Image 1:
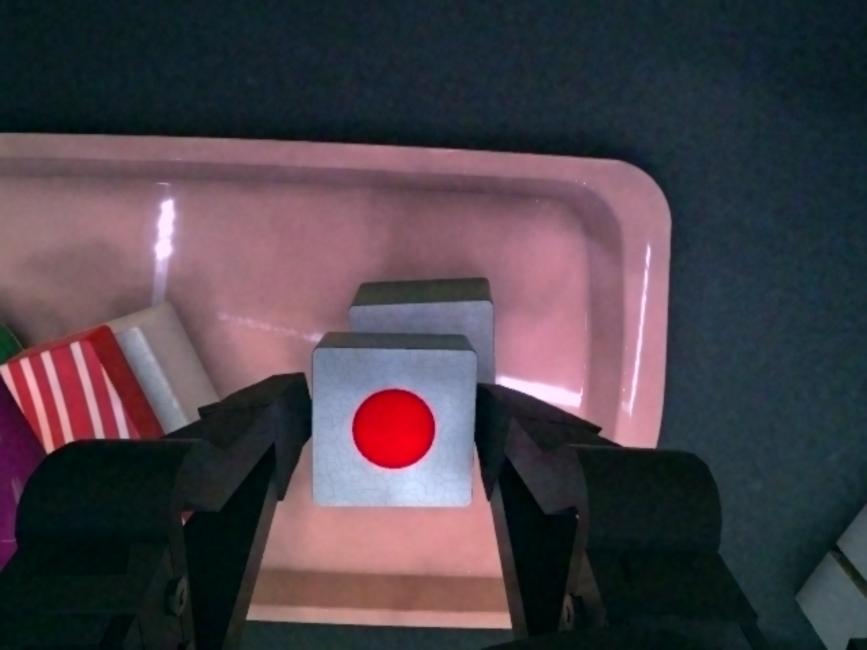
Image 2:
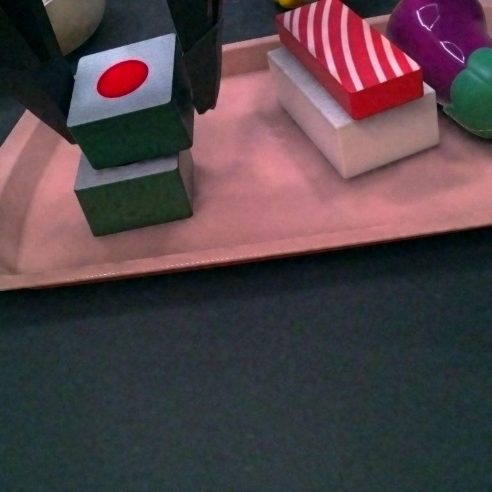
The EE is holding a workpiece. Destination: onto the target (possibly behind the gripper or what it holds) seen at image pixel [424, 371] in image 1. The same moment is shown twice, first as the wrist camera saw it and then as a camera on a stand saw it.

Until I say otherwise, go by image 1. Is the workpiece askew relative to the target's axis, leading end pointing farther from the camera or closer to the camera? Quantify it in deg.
Farther, 11.9°
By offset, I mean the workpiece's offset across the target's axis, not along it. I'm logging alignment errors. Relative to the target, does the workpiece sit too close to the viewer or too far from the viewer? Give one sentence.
It sits too far from the viewer.
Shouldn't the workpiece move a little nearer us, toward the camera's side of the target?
Yes
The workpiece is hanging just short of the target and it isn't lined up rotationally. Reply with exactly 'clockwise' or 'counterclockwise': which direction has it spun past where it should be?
clockwise
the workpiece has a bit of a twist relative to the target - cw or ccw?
cw
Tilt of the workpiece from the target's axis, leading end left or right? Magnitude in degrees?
Left, 2.8°
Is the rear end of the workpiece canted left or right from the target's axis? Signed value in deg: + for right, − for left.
2.8
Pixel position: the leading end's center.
[394, 403]
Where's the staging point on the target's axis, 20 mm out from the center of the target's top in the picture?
[420, 406]
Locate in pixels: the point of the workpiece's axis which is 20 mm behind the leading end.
[393, 427]
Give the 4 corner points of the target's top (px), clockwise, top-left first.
[345, 305], [494, 299], [497, 432], [359, 436]
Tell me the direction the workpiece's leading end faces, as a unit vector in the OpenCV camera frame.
[-0.05, -0.15, 0.99]
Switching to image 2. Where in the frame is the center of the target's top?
[128, 150]
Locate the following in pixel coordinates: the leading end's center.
[146, 124]
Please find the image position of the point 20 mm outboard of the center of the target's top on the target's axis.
[110, 100]
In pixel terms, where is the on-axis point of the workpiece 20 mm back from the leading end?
[123, 81]
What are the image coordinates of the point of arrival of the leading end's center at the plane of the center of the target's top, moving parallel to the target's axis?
[150, 136]
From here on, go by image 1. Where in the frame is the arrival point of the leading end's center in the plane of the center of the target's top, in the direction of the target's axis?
[396, 395]
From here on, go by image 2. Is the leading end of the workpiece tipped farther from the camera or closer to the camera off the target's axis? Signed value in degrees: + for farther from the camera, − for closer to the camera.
9.7
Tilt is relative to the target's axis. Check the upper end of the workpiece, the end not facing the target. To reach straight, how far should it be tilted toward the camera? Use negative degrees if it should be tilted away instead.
-9.7°
